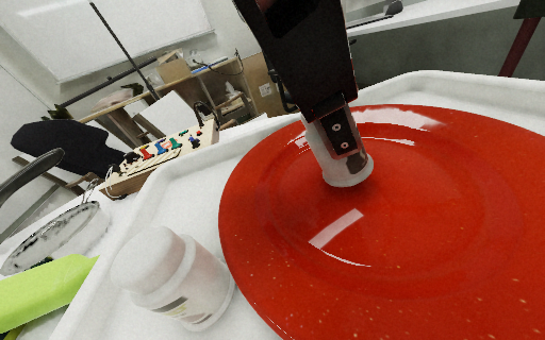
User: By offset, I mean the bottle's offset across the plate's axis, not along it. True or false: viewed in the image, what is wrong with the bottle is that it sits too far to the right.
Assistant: False
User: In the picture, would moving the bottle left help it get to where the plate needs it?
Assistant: No
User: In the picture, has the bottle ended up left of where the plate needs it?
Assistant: Yes
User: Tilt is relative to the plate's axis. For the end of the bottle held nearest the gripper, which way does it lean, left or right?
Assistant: left
